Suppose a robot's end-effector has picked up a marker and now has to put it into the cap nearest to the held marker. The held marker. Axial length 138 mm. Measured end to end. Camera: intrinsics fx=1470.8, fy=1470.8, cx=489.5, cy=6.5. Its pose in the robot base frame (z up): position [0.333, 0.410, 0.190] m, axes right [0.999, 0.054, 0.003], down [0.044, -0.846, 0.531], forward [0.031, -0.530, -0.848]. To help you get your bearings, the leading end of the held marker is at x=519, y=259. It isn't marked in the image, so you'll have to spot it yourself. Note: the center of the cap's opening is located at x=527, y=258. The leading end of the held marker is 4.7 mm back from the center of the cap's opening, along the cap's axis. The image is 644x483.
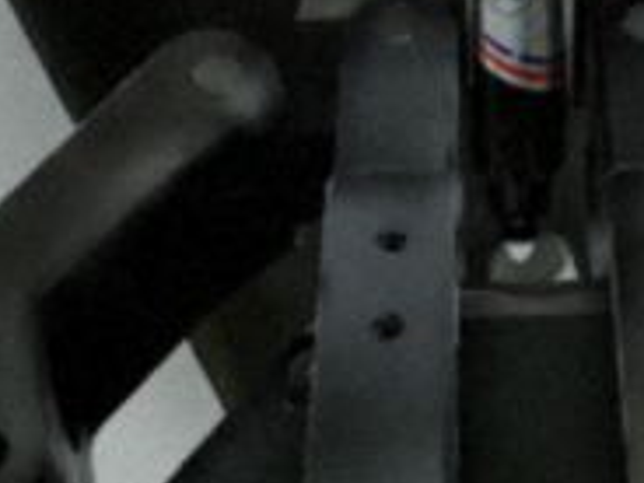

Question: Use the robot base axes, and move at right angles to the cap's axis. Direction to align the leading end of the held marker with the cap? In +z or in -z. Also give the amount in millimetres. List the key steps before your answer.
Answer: Move right ≈ 1.2 mm, along [0.93, 0.32, -0.21]
Move away from the camera ≈ 4.9 mm, along [-0.20, -0.07, -0.98]
z: 1.2 × -0.21 + 4.9 × -0.98 = -5.1 mm
=> -z, 5.1 mm
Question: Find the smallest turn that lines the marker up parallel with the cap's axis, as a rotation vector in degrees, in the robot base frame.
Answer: [0, 0, 14]
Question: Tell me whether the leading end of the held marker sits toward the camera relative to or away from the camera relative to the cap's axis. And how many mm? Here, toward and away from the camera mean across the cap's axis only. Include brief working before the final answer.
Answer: Leading end at x=519, y=259, cap at x=527, y=258
Gap along the axis ≈ 4.7 mm
Pushed straight in, it lands at x=527, y=280
Its miss has a component of 20.6 px toward the camera
Scale that way ≈ 4.17 px/mm
Offset = 20.6 / 4.17 = 4.9 mm
=> toward, 4.9 mm
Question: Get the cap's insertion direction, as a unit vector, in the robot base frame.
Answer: [0.32, -0.95, 0.00]
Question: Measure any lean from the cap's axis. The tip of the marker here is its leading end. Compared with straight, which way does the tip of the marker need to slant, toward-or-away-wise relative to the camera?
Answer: Toward the camera
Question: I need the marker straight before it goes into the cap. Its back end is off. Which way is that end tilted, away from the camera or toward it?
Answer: Toward the camera.
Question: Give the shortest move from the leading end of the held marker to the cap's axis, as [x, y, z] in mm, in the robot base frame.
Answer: [0.2, 0.1, -5.1]
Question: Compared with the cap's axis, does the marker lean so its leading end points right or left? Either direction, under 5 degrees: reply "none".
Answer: left
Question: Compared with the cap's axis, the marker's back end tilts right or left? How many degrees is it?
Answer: right, 14 degrees
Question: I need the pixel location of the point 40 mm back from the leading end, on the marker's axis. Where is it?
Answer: x=516, y=46
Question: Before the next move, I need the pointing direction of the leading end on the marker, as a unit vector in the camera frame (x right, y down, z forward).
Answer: [0.02, 0.84, 0.54]
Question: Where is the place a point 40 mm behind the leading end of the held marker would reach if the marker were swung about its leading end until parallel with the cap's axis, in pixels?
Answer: x=446, y=54
